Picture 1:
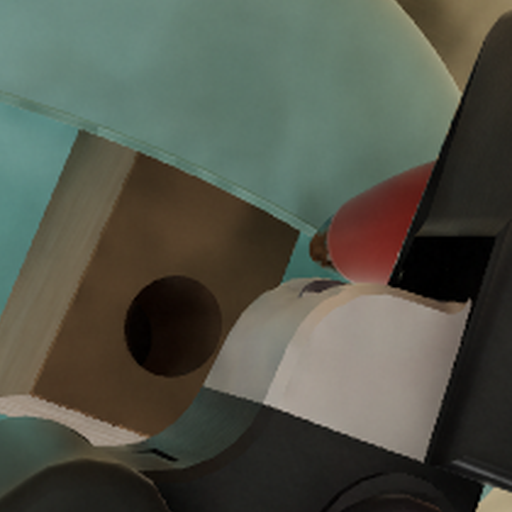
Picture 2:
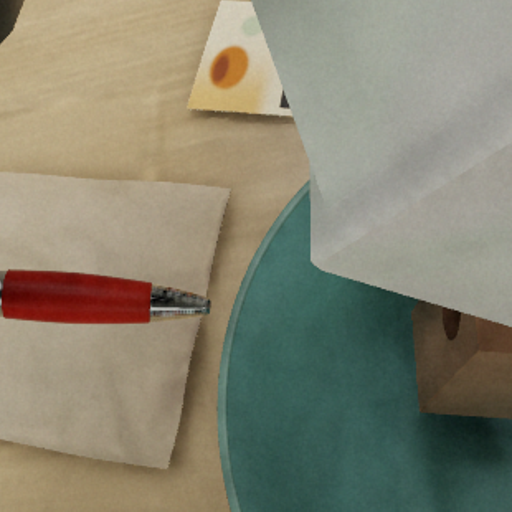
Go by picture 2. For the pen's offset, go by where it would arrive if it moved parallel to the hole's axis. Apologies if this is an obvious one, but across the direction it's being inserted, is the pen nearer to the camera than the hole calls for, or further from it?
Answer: further

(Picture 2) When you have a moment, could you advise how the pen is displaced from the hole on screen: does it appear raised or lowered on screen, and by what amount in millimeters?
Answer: Lowered, 2.6 mm

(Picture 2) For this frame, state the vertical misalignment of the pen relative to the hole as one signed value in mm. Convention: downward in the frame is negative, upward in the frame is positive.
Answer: -2.6 mm

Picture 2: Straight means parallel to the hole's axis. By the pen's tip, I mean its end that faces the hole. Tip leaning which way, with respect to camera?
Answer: Away from the camera.

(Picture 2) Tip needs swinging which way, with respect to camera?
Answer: Toward the camera.

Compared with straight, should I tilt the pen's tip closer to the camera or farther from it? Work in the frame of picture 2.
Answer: Closer to the camera.
